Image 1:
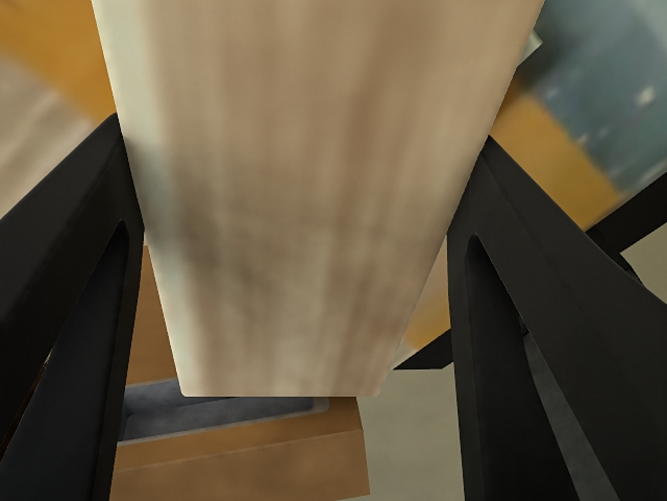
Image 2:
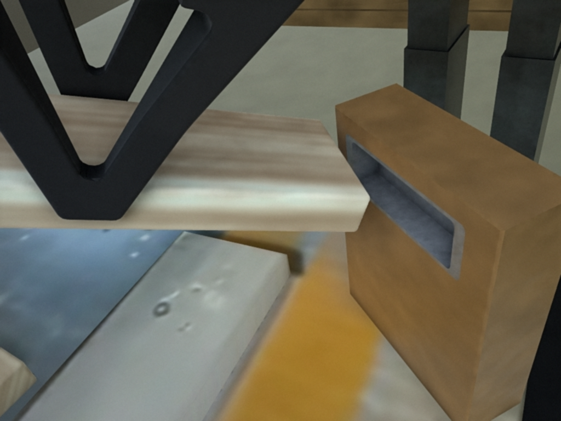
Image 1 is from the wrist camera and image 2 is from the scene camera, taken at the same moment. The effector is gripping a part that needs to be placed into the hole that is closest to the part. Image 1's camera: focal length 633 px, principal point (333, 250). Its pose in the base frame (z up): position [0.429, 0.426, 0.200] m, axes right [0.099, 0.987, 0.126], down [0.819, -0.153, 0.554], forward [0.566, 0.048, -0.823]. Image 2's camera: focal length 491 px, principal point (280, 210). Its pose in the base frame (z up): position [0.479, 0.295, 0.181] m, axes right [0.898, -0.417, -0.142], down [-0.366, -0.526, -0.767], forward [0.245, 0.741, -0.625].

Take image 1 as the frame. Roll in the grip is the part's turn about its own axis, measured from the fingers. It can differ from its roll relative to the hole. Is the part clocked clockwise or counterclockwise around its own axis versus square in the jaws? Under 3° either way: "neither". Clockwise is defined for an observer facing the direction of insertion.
neither
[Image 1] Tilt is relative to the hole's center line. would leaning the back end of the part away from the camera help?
yes
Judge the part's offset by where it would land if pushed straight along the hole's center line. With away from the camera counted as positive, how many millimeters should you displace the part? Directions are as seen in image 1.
7.1 mm
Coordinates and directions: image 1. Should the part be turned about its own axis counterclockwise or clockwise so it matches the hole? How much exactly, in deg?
Counterclockwise, 4.6°
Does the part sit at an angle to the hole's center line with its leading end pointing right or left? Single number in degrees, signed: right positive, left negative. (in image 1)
-5.2
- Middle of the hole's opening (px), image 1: (212, 399)
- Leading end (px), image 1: (282, 371)
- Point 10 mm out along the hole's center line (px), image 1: (203, 372)
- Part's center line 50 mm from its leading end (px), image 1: (292, 258)
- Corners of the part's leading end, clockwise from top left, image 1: (186, 345), (374, 347), (379, 398), (181, 398)
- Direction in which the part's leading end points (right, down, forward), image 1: [-0.11, 0.57, 0.81]
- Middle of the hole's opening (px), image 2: (396, 200)
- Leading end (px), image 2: (337, 171)
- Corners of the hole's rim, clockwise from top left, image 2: (351, 140), (454, 223), (449, 270), (354, 183)
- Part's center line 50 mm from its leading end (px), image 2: (188, 162)
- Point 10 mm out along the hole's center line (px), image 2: (369, 211)
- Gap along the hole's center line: 0.96 cm
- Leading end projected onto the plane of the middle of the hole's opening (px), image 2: (362, 161)
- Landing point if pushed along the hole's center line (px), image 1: (287, 398)
